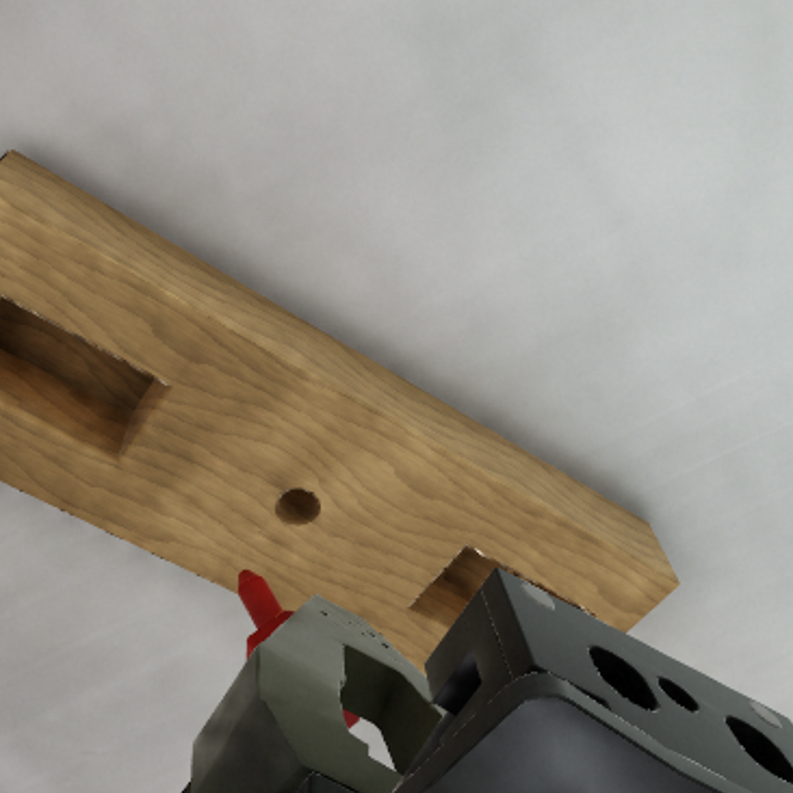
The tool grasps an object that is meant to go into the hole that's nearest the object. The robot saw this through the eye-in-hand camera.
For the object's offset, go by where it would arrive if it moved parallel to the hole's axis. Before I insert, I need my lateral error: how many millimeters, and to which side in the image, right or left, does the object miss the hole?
11.7 mm, left

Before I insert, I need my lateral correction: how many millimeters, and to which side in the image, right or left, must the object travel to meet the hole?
11.7 mm, right

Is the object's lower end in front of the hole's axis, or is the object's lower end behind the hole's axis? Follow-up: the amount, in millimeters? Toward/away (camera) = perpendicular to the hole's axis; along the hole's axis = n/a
9.9 mm behind

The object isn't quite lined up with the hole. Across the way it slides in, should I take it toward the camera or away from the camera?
toward

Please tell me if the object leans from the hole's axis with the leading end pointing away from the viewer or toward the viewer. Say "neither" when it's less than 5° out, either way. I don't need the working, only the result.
neither

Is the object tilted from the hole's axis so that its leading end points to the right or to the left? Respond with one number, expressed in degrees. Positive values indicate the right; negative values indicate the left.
-24

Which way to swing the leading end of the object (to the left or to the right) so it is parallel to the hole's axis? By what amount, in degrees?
24° right
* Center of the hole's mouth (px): (297, 507)
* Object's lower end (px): (244, 574)
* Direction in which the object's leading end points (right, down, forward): [-0.42, -0.50, 0.76]
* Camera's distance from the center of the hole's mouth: 22.2 cm
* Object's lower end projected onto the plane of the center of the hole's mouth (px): (247, 538)
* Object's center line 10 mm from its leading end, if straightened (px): (241, 604)
